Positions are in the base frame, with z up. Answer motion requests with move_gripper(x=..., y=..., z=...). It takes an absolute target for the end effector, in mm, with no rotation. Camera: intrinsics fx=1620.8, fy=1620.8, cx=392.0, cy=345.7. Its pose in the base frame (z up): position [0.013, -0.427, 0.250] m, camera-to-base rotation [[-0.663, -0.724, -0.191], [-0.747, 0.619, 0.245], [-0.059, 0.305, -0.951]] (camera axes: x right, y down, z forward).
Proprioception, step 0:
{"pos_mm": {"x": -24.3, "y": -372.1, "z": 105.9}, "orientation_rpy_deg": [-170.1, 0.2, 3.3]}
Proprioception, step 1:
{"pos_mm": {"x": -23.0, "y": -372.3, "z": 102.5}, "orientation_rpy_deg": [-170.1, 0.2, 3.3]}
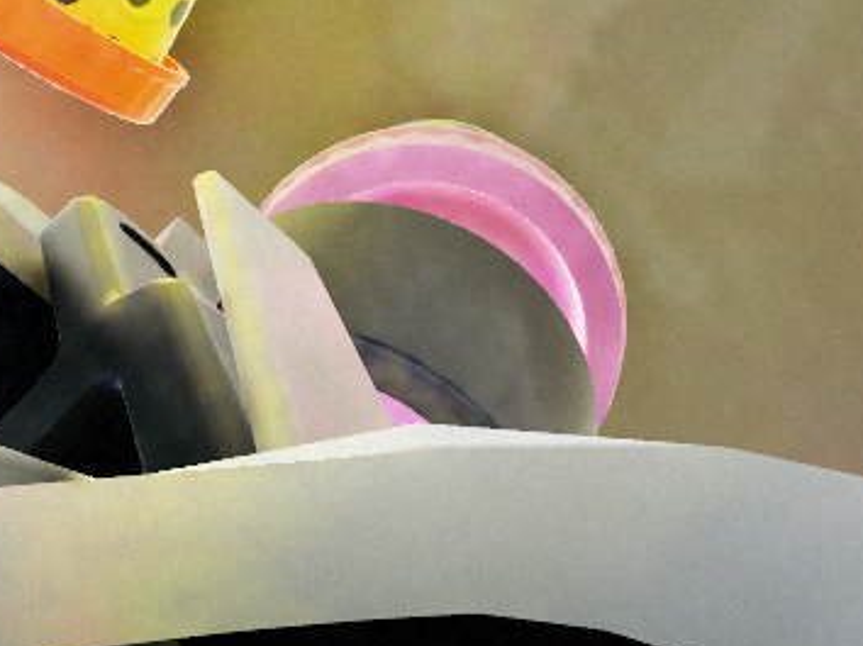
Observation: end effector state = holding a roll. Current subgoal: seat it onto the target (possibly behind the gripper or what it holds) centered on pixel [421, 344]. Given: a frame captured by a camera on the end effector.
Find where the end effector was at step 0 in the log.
{"x": -24.3, "y": -372.1, "z": 105.9}

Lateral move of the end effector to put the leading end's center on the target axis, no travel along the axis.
move_gripper(x=-28.4, y=-371.9, z=102.5)

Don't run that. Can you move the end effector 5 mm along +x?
move_gripper(x=-18.0, y=-372.3, z=102.5)
